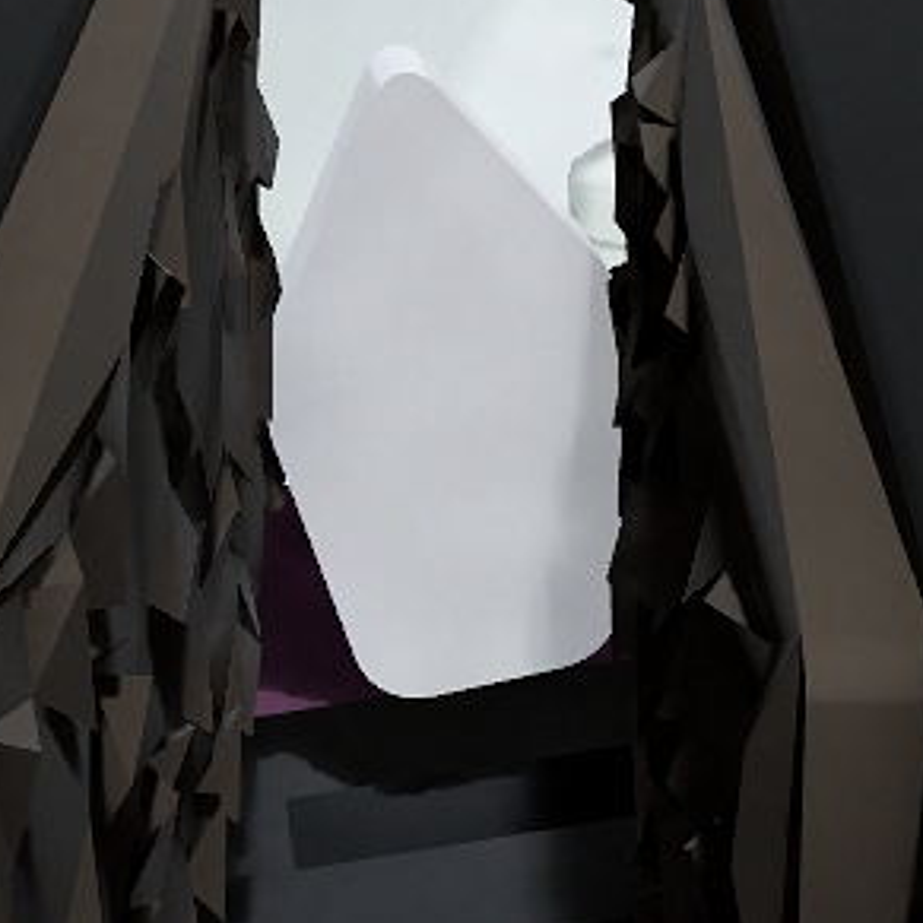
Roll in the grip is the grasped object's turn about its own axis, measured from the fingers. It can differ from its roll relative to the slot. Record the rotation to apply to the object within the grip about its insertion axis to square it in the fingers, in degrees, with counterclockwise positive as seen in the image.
-8°

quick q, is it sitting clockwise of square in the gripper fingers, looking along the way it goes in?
no

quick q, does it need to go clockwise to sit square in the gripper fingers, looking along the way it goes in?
yes

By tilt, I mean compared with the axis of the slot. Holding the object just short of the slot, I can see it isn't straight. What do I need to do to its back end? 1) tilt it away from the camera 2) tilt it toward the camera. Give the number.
1

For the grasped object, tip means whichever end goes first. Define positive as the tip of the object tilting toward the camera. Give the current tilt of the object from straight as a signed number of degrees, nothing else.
-6
